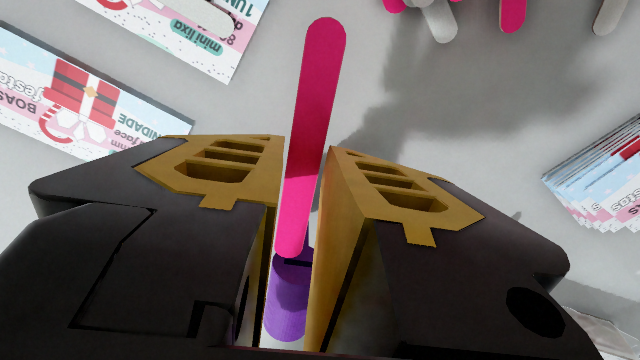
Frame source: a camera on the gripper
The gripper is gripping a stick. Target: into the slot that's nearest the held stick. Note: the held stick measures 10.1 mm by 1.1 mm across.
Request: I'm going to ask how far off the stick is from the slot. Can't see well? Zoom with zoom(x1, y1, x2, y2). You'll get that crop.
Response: zoom(220, 170, 360, 310)
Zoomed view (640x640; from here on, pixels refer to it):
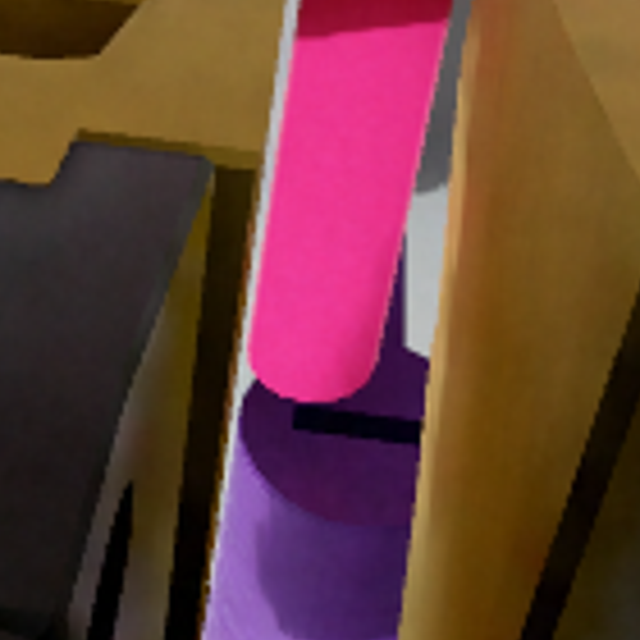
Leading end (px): (304, 396)
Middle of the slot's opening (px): (363, 425)
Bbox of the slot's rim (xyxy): [292, 404, 432, 447]
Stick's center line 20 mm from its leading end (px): (339, 203)
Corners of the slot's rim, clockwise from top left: (295, 404), (432, 422), (431, 447), (292, 429)
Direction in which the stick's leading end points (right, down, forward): [-0.18, 0.82, 0.54]
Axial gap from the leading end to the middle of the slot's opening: 0.69 cm
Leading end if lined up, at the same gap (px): (375, 369)
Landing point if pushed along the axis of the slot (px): (293, 453)
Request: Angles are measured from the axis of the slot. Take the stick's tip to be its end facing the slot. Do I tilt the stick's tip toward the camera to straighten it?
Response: No.
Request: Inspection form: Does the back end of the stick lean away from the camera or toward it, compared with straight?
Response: The back end leans 2° away from the camera.
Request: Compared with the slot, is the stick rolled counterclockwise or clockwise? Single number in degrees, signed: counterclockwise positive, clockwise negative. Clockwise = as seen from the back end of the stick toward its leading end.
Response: 0
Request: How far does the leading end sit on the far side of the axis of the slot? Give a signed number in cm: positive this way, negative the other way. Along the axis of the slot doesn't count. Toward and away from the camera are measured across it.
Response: -0.44
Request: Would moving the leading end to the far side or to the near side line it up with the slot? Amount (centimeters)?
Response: 0.44 cm to the far side
